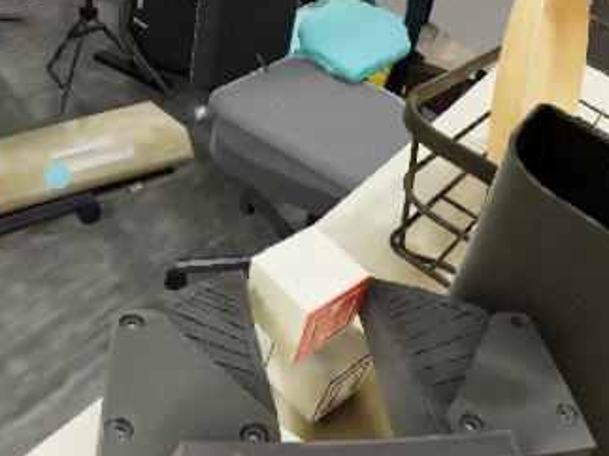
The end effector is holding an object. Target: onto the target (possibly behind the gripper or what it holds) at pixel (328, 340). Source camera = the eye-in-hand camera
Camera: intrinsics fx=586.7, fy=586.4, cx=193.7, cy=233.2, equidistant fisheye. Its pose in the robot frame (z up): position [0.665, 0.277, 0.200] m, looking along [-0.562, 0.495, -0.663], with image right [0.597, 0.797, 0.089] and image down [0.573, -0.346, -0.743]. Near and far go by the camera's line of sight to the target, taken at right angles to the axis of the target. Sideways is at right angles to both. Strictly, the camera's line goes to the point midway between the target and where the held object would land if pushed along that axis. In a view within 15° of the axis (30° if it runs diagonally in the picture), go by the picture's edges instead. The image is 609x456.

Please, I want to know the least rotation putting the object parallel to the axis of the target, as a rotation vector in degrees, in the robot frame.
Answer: [-5, -1, 0]

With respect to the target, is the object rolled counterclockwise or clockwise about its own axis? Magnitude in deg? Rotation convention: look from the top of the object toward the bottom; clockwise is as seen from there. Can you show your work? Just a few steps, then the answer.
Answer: Across its bottom, its midline runs from [271, 292] to [324, 345]
Matched to the target, that would run from [270, 293] to [324, 344]
So it's rolled about 2° clockwise
Answer: 2° clockwise

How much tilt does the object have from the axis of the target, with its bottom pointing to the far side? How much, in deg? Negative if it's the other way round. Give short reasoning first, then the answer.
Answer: If it were straight, the object would be seen about 43° from end-on
It's seen about 38° from end-on
Its top leans 43 - 38 = 5° to the near side, so its bottom points to the far side
Answer: +5

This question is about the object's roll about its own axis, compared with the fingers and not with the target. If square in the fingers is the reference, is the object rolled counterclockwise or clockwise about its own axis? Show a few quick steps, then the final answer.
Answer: Across its bottom, its midline runs from [271, 292] to [324, 345]
Square in the fingers, that would run from [292, 287] to [301, 351]
So it's rolled about 35° counterclockwise
Answer: counterclockwise

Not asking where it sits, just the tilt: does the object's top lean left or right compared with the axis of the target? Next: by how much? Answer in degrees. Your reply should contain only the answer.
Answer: 2° left

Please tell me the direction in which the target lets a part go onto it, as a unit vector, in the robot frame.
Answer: [0.00, 0.00, -1.00]

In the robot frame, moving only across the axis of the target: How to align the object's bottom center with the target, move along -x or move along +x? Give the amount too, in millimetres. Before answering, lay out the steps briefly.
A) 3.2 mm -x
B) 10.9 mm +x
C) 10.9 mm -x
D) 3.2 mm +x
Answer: Move right ≈ 14.2 mm, along [0.87, 0.49, 0.00]
Move to the far side ≈ 2.9 mm, along [-0.49, 0.87, 0.00]
x: 14.2 × 0.87 + 2.9 × -0.49 = 10.9 mm
Answer: B

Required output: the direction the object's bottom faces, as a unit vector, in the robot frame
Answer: [-0.01, 0.08, -1.00]
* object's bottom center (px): [297, 318]
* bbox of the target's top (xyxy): [275, 299, 380, 385]
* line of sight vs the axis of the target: 42°
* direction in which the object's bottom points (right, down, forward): [-0.03, 0.71, 0.71]
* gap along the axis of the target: 8.7 mm
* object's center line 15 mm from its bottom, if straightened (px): [306, 291]
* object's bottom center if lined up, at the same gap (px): [334, 325]
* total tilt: 5°
